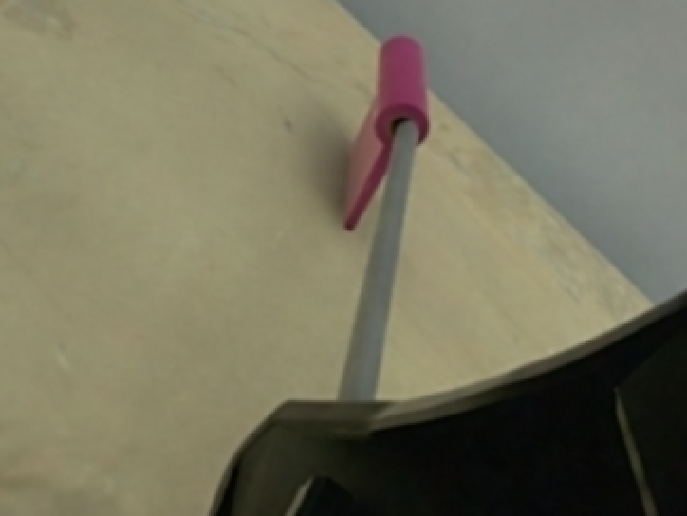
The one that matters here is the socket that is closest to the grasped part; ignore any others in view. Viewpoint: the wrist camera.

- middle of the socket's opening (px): x=402, y=127
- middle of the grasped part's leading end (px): x=409, y=123
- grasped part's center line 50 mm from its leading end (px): x=392, y=210
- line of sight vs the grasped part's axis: 25°
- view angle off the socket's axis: 31°
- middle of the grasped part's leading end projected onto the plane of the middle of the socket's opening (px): x=409, y=119
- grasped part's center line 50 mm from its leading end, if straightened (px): x=411, y=226
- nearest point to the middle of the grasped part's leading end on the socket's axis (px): x=402, y=131

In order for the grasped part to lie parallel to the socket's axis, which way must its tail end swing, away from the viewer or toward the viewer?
away

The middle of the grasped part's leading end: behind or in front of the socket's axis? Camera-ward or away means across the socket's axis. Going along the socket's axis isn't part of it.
in front
